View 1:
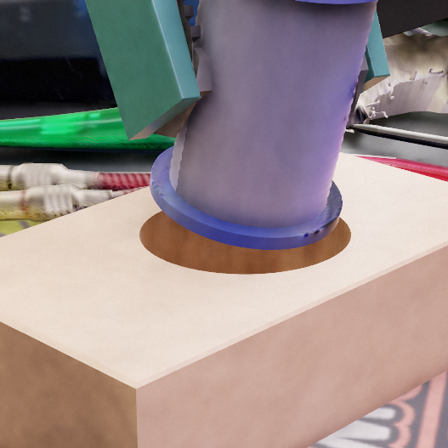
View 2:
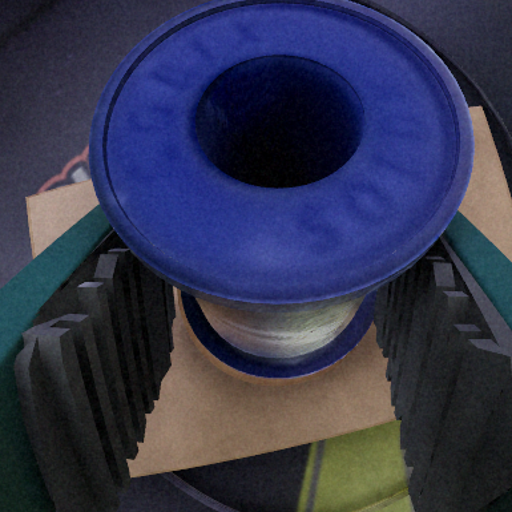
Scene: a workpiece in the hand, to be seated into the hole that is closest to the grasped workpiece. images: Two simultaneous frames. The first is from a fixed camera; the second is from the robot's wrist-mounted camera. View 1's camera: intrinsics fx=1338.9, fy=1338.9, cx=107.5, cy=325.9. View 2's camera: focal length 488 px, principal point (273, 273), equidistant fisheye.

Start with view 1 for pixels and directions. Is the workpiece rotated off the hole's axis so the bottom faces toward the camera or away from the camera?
away

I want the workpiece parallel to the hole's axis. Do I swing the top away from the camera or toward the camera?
away

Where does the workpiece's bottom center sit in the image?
(244, 195)

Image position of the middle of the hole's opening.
(244, 231)

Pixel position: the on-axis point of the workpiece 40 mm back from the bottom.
(285, 12)

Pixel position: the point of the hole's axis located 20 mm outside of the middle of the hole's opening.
(245, 138)

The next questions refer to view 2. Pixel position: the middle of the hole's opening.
(278, 285)

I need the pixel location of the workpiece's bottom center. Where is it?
(280, 281)

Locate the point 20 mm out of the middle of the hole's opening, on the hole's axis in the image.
(283, 275)

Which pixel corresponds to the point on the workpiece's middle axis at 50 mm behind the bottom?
(279, 123)

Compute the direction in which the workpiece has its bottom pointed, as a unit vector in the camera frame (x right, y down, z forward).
[0.02, 0.34, 0.94]

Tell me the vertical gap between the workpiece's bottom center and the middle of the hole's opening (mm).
8.1 mm

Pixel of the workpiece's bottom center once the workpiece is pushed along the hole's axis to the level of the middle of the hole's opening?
(278, 284)

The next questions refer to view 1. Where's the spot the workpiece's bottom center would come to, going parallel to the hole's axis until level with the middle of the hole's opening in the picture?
(244, 232)

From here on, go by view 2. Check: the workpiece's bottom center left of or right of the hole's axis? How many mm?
right, 0.1 mm
